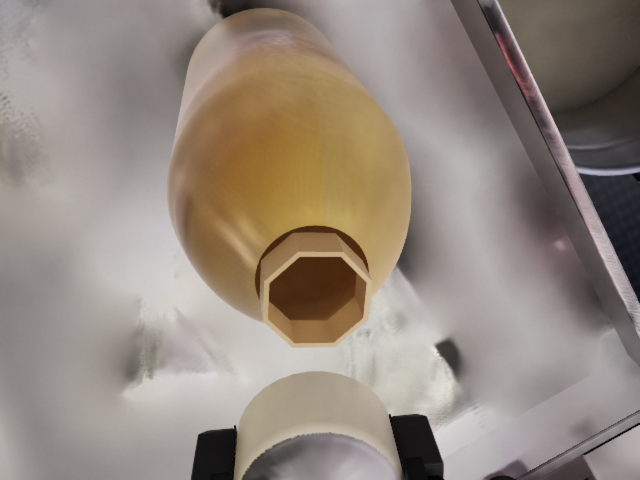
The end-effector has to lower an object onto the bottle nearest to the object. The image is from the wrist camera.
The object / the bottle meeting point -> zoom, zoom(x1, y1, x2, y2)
zoom(130, 100, 510, 480)
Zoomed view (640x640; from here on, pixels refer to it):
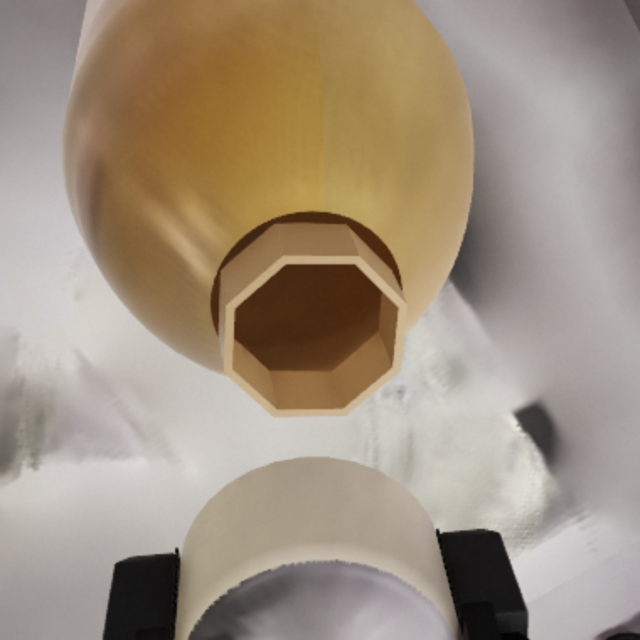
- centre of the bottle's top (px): (315, 338)
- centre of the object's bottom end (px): (311, 566)
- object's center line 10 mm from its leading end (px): (314, 610)
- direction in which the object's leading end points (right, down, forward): [-0.05, -0.34, 0.94]
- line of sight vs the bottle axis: 29°
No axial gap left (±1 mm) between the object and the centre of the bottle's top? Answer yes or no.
no
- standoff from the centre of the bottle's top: 34.2 mm
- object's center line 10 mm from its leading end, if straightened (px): (321, 614)
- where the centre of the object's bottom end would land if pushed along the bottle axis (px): (283, 435)
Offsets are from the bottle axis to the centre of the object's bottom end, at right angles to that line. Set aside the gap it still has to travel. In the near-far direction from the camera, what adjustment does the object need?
Move it nearer the camera.
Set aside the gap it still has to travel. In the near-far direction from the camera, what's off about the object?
It's too far from the camera.
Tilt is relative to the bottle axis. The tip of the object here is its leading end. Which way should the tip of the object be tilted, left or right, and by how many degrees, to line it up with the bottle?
Left, 4 degrees
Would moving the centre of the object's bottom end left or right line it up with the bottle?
right
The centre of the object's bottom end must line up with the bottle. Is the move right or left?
right
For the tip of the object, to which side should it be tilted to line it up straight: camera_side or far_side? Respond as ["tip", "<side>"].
["tip", "camera_side"]
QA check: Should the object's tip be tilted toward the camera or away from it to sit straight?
The tip should be tilted 5° toward the camera.
